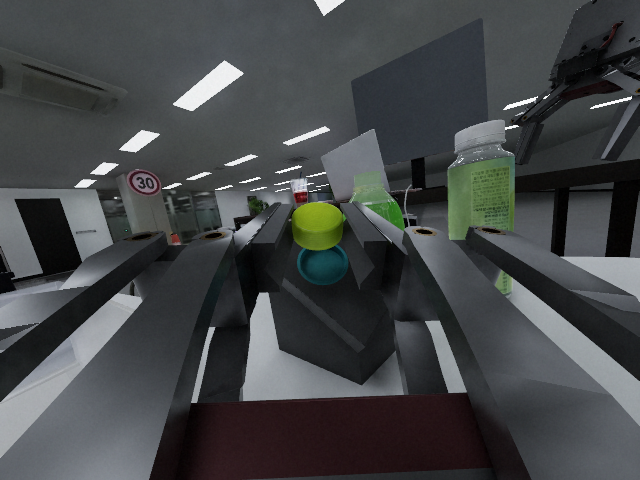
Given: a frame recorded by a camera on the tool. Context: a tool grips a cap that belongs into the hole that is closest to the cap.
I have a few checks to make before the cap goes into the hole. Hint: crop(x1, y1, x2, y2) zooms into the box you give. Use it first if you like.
crop(250, 200, 360, 310)
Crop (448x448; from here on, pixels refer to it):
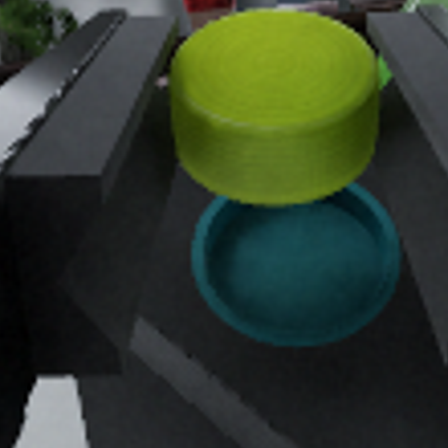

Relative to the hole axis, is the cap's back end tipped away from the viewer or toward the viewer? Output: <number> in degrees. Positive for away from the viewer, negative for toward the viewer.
8

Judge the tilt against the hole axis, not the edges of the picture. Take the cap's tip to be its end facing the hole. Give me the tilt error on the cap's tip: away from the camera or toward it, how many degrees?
Toward the camera, 8°

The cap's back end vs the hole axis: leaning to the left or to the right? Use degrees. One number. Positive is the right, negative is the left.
-1

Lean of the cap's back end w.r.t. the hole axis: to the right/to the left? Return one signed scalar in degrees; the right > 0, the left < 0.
-1

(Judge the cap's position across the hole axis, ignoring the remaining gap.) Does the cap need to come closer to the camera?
Yes.

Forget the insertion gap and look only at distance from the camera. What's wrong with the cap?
Too far from the camera.

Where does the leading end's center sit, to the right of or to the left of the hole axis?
left

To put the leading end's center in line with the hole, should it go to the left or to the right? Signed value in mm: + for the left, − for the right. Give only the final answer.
-3.7
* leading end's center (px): (275, 131)
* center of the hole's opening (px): (296, 249)
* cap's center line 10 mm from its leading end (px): (274, 79)
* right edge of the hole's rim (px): (389, 250)
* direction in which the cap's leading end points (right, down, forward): [0.01, 0.72, 0.69]
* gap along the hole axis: 31.1 mm
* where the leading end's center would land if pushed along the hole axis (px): (275, 241)
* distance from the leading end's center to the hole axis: 4.1 mm
